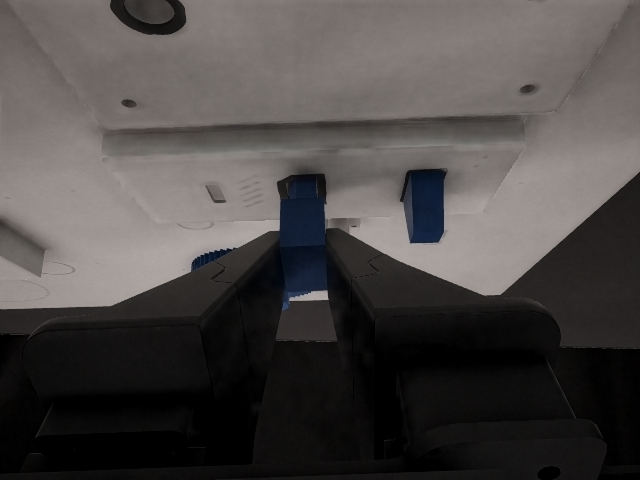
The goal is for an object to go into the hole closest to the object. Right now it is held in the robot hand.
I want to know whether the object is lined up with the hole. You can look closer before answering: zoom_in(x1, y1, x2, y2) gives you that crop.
zoom_in(190, 120, 420, 350)
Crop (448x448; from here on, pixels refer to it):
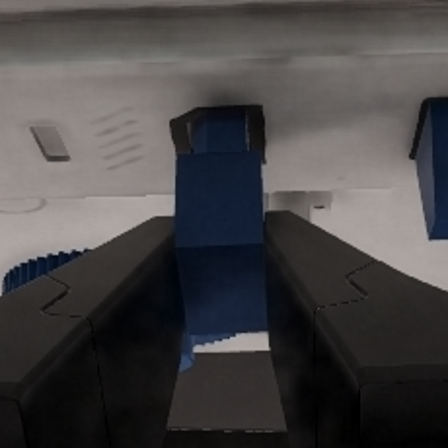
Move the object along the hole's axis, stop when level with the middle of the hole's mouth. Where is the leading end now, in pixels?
(222, 120)
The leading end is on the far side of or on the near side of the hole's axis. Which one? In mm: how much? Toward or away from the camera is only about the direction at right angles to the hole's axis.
6.7 mm to the near side
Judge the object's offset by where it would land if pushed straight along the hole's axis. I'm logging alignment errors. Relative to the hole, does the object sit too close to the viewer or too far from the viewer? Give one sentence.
It sits too close to the viewer.
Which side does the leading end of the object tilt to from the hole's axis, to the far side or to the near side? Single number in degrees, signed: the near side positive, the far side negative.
-19
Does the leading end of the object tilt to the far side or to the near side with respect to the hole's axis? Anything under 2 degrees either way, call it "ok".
far side
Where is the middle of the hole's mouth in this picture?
(219, 138)
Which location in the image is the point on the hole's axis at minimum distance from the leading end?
(219, 165)
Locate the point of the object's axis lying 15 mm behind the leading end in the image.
(223, 224)
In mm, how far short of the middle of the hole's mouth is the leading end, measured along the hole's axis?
4.8 mm
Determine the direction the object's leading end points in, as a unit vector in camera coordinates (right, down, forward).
[-0.02, -0.78, 0.62]
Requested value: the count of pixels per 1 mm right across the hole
6.2
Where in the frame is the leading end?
(223, 148)
